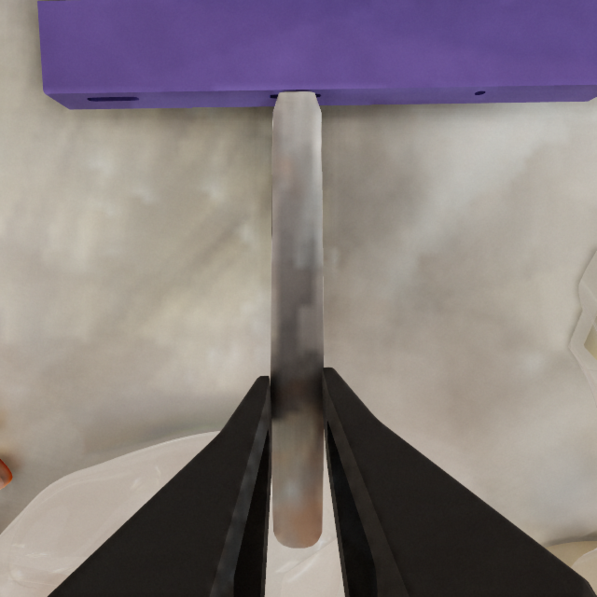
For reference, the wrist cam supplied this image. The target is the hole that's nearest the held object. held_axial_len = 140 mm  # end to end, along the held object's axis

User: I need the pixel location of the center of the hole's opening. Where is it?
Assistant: (294, 96)
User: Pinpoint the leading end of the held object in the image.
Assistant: (296, 91)
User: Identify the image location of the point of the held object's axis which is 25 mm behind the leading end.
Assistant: (297, 206)
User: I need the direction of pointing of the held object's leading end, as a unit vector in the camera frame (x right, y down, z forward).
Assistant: [0.00, -0.94, -0.35]
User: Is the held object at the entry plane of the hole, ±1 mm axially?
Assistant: yes
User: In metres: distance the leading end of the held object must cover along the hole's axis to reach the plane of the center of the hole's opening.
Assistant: 0.0006 m
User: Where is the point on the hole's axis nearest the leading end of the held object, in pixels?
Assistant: (294, 98)
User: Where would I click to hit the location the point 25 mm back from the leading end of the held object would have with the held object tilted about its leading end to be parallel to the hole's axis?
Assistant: (297, 206)
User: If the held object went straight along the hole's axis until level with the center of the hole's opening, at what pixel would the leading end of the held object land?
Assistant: (296, 89)
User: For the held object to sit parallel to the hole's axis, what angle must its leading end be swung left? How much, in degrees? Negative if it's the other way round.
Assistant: 0
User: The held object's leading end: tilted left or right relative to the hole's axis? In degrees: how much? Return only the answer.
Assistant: 0°
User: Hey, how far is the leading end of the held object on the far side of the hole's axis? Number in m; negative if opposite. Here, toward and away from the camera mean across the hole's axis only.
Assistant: -0.0037
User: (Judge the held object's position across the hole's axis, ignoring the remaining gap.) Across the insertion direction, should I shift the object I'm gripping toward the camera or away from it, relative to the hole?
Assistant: I should shift it away from the camera.
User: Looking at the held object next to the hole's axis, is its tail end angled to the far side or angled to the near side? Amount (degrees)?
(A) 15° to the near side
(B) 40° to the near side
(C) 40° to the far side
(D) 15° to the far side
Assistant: D
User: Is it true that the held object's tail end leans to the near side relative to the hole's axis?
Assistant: no
